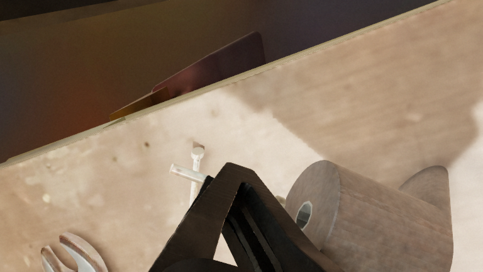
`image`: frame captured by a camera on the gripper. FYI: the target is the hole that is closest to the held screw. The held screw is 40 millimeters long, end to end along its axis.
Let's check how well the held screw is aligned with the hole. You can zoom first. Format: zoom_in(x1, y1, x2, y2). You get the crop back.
zoom_in(250, 160, 350, 260)
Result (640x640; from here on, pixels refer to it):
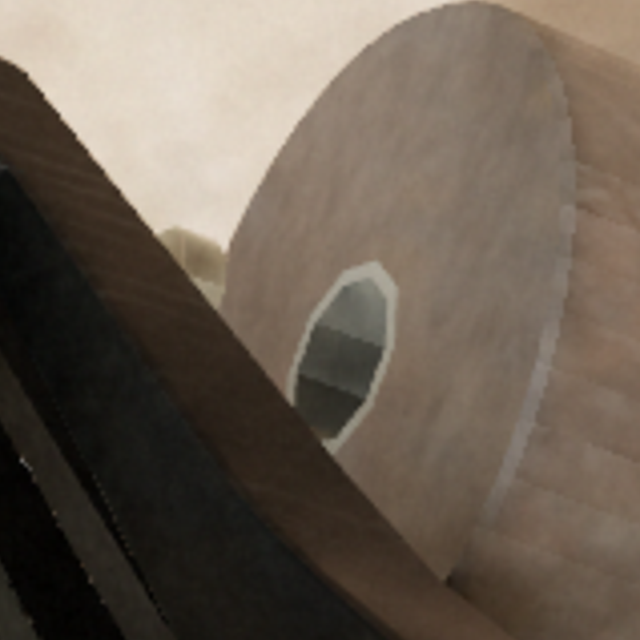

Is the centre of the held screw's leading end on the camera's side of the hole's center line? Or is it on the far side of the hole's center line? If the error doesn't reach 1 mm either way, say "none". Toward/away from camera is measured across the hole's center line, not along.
camera's side

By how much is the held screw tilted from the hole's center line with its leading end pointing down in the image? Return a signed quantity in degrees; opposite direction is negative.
-2

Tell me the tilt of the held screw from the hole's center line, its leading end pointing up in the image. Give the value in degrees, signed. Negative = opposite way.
2
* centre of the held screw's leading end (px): (200, 299)
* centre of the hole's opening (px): (339, 360)
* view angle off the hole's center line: 65 degrees
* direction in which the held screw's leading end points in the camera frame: [0.91, 0.35, 0.25]
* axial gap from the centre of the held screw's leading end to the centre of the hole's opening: 11.5 mm
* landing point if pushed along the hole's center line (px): (383, 369)
